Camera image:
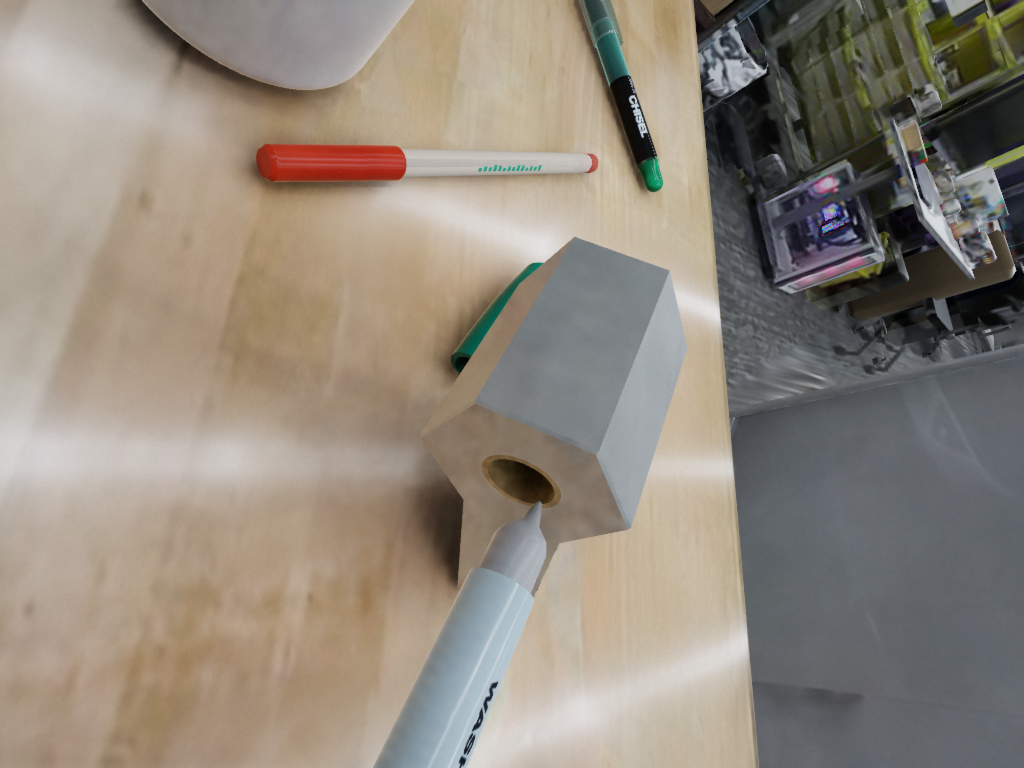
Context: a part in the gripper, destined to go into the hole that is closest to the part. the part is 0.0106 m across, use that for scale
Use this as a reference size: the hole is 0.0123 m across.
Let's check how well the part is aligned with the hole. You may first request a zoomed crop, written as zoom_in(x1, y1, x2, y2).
zoom_in(330, 368, 730, 768)
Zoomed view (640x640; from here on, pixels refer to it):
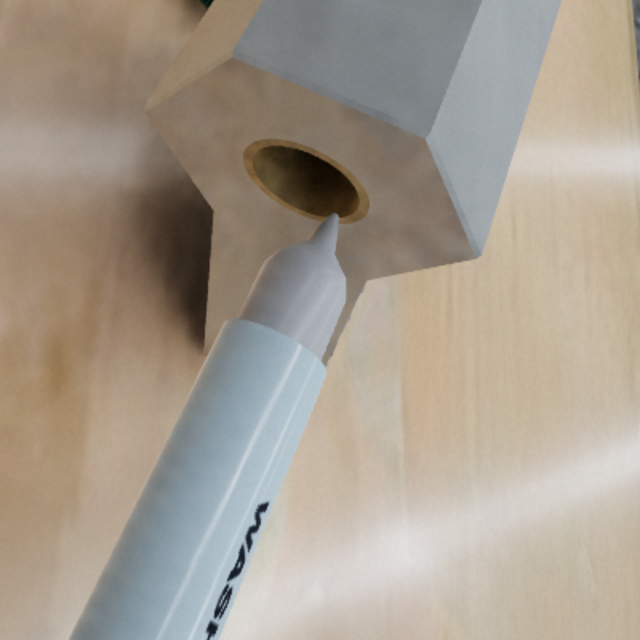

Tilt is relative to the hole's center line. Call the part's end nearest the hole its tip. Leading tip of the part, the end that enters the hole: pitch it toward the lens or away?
Away

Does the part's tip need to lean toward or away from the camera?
It needs to lean away from the camera.

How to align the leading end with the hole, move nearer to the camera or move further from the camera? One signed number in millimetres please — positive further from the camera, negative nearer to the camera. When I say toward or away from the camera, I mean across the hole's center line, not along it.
2
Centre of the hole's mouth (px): x=304, y=183
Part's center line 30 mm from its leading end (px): x=196, y=519
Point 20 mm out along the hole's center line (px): x=221, y=356
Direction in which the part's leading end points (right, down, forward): [0.41, -0.71, 0.57]
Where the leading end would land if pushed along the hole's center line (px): x=345, y=191
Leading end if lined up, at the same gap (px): x=293, y=206
